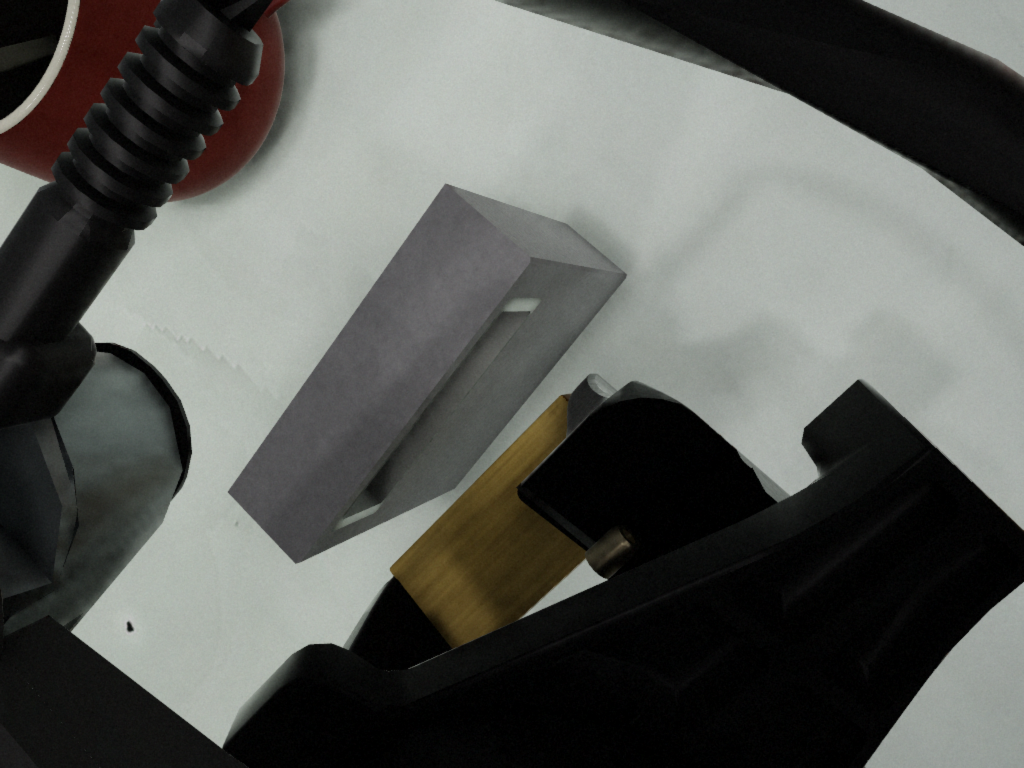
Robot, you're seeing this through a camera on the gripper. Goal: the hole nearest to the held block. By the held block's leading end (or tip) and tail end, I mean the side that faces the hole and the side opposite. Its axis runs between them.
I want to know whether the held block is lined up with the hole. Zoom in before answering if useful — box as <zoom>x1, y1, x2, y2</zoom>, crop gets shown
<zoom>210, 230, 680, 700</zoom>
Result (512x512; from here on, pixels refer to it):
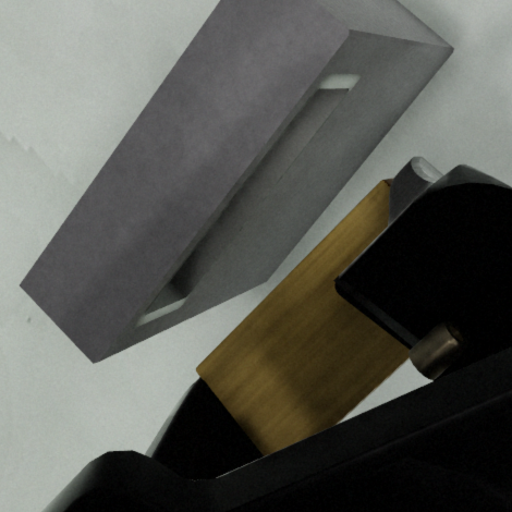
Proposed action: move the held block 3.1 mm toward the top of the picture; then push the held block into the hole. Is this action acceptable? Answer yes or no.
No. Tilt the held block's tail end 5° toward the top of the picture, pivoting on its leading end. Then make that move, and push it straight in.
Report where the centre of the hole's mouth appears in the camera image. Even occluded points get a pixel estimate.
(246, 202)
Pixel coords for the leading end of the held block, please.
(298, 272)
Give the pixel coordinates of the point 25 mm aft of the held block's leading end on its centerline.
(379, 367)
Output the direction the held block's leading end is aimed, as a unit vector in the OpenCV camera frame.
[-0.65, -0.72, 0.22]
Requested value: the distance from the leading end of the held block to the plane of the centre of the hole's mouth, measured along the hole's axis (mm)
18.1 mm
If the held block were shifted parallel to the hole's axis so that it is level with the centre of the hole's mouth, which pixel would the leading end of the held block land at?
(236, 213)
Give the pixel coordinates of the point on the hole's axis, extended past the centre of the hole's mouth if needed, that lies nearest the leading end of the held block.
(308, 261)
